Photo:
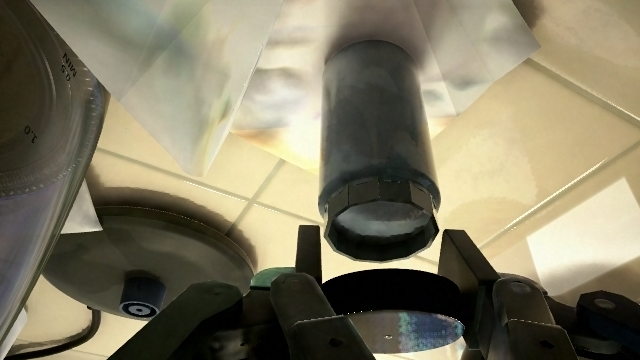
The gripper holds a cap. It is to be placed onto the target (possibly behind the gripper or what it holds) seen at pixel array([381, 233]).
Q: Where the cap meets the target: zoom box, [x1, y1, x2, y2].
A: [260, 140, 480, 360]
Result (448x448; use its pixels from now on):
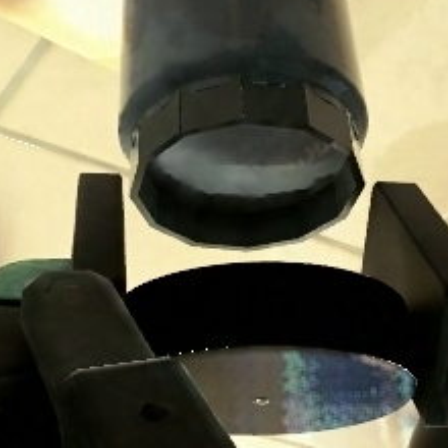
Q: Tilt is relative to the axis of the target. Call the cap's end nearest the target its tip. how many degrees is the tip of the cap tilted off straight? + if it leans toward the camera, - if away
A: +8°
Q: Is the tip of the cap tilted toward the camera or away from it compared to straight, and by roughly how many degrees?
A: Toward the camera, 8°
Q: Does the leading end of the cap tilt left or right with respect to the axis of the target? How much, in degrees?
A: right, 1°
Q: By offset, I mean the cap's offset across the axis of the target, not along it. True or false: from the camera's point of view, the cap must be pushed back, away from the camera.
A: False
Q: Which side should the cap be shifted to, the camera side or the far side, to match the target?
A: The camera side, 2 mm.
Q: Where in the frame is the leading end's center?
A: (256, 317)
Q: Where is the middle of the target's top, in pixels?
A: (246, 190)
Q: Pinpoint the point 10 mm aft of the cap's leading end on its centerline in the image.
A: (260, 383)
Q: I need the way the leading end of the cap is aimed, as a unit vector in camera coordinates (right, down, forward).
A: [0.02, -0.84, 0.54]
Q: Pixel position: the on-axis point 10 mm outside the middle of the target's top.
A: (250, 243)
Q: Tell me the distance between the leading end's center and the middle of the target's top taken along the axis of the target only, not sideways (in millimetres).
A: 22 mm
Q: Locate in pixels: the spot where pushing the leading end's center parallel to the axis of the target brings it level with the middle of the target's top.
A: (247, 197)
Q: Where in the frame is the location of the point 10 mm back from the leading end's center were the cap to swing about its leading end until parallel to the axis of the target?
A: (260, 380)
